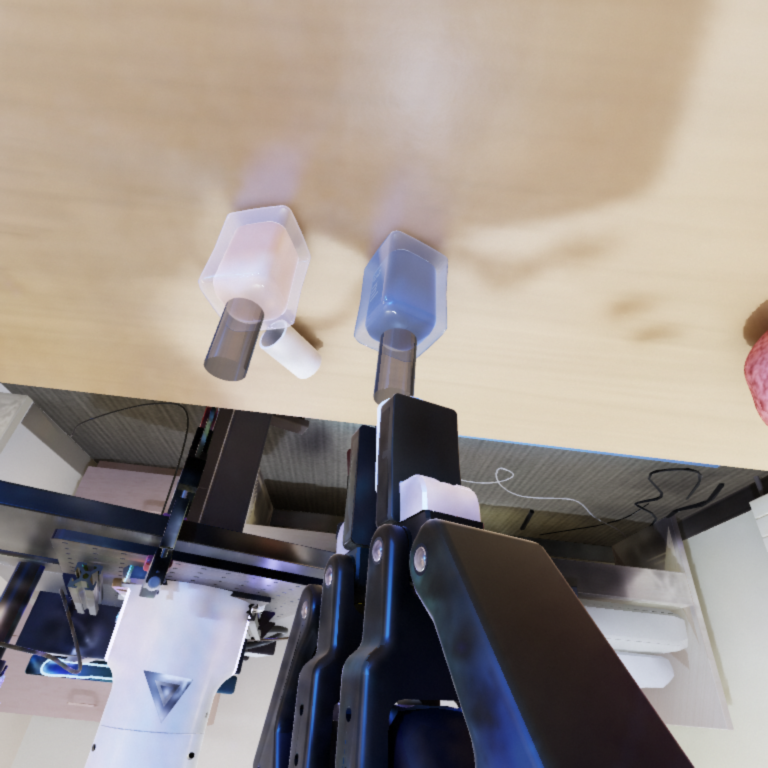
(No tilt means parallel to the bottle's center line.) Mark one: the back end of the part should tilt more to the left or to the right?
left
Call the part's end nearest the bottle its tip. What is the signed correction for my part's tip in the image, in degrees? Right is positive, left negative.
3°
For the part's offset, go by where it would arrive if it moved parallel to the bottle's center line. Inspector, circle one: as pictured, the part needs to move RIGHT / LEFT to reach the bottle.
Left
